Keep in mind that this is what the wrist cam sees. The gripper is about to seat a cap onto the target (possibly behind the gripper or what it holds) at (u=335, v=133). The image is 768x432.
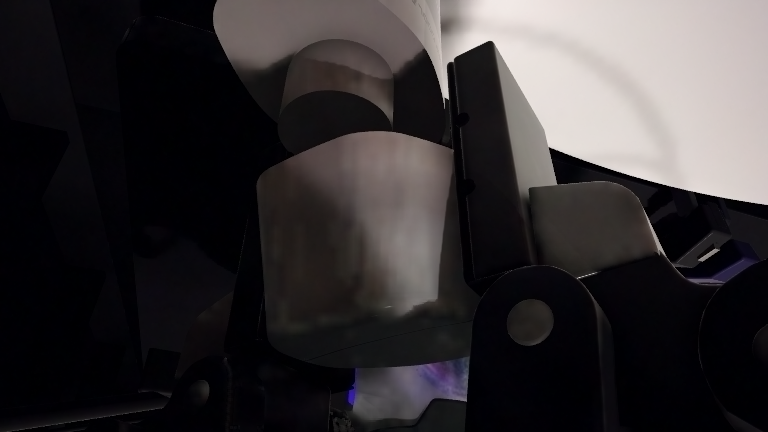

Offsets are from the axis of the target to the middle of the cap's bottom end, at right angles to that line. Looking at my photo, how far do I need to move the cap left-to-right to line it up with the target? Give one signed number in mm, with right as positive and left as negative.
-9.8 mm

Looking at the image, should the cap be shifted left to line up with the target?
Yes

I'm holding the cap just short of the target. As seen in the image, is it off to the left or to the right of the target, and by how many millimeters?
To the right, 9.8 mm

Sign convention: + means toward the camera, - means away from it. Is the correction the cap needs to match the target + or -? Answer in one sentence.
The correction is +.

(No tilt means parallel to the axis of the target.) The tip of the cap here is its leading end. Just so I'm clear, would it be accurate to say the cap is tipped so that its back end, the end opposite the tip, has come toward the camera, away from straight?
No

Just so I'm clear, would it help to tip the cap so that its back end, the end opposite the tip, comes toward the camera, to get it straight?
Yes

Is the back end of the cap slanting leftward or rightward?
It slants rightward.
